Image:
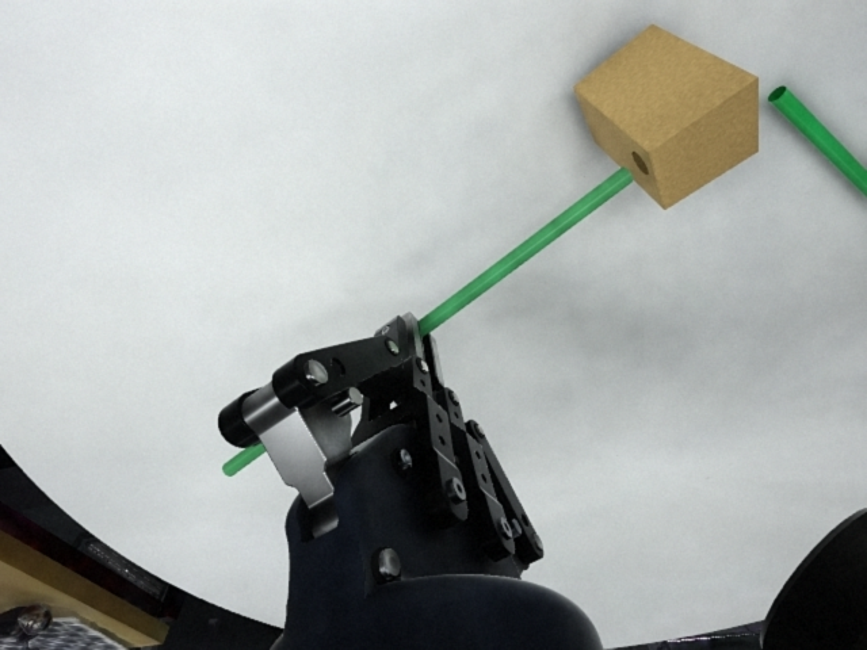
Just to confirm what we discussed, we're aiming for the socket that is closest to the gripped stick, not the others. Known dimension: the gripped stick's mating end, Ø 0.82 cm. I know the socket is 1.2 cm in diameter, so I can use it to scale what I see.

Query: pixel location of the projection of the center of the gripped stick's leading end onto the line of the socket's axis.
[627, 172]
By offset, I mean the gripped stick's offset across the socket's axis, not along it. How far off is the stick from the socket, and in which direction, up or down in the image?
0.9 mm down
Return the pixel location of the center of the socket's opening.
[640, 163]
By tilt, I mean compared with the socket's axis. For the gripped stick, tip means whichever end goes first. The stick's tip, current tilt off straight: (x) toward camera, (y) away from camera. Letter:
y
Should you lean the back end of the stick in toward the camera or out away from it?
away
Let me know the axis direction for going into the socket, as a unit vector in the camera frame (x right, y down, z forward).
[0.79, -0.52, -0.34]
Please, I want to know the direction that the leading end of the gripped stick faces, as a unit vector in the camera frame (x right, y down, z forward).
[0.79, -0.58, -0.17]
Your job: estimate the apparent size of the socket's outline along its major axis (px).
28
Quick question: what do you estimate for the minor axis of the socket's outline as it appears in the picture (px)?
8
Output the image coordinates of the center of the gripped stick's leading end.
[627, 174]
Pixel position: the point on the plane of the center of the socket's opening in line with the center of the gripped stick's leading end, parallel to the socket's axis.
[639, 165]
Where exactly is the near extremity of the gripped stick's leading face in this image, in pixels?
[630, 172]
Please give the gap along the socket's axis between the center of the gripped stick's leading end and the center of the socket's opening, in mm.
5.8
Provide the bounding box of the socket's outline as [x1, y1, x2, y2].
[631, 151, 648, 175]
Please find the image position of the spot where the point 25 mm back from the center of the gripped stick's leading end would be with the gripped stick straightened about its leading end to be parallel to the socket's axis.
[575, 209]
